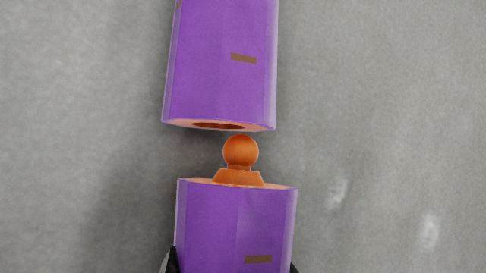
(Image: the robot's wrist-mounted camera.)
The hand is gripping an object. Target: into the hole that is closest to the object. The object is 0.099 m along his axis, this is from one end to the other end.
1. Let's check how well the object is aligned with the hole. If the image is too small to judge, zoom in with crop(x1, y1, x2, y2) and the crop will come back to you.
crop(160, 100, 330, 270)
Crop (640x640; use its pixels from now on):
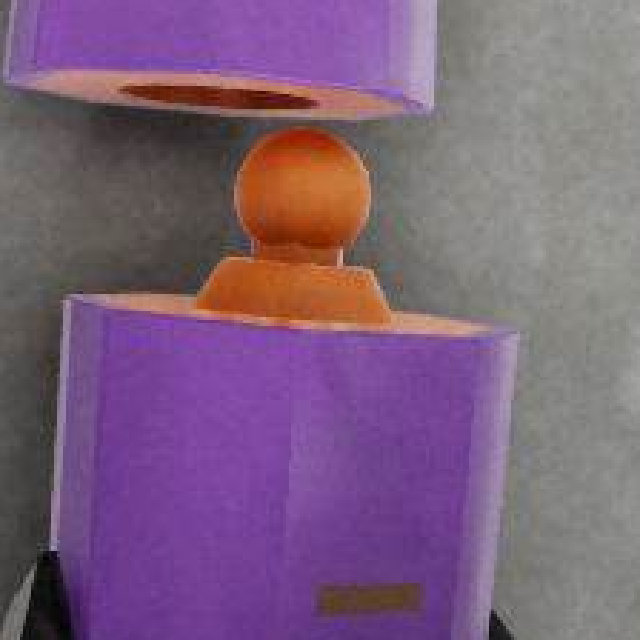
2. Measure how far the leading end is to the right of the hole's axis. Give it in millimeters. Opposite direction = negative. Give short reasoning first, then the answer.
Leading end at (308, 128), hole at (219, 96)
Gap along the axis ≈ 2.4 mm
Pushed straight in, it lands at (310, 98)
Its miss has a component of 90.5 px right
Scale that way ≈ 12.02 px/mm
Offset = 90.5 / 12.02 = 7.5 mm
So: 7.5
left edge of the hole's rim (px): (120, 89)
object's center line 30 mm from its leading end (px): (278, 502)
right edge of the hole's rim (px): (317, 103)
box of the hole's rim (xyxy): [121, 84, 316, 107]
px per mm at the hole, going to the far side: 1.1
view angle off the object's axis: 85 deg
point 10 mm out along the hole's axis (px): (210, 214)
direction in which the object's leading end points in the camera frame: [0.08, -0.99, 0.08]
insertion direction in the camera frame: [0.07, -1.00, 0.06]
